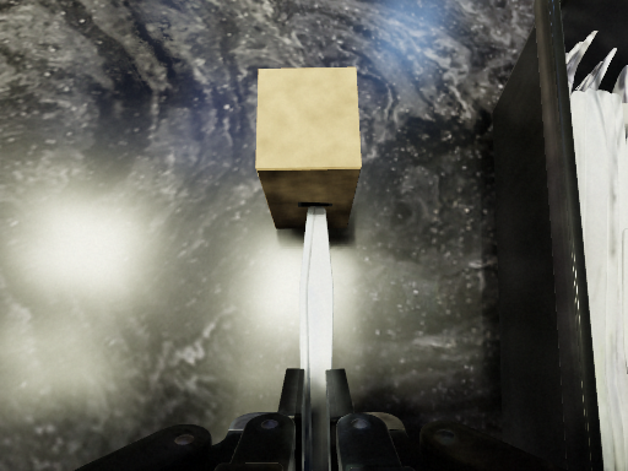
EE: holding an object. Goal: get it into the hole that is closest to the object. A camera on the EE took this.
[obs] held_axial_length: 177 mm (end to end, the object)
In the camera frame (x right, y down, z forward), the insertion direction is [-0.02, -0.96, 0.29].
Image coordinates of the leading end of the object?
(316, 206)
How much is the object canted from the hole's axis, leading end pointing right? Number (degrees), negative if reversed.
1
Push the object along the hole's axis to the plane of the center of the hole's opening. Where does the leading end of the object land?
(316, 205)
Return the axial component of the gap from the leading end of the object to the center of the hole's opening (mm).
0.8
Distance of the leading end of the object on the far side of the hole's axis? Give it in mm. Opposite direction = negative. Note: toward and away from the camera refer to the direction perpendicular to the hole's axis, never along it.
0.8
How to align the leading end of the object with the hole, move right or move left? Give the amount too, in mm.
0.6 mm left
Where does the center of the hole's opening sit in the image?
(315, 204)
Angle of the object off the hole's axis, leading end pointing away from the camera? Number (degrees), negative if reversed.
9
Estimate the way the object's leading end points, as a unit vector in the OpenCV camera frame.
[0.01, -0.90, 0.43]
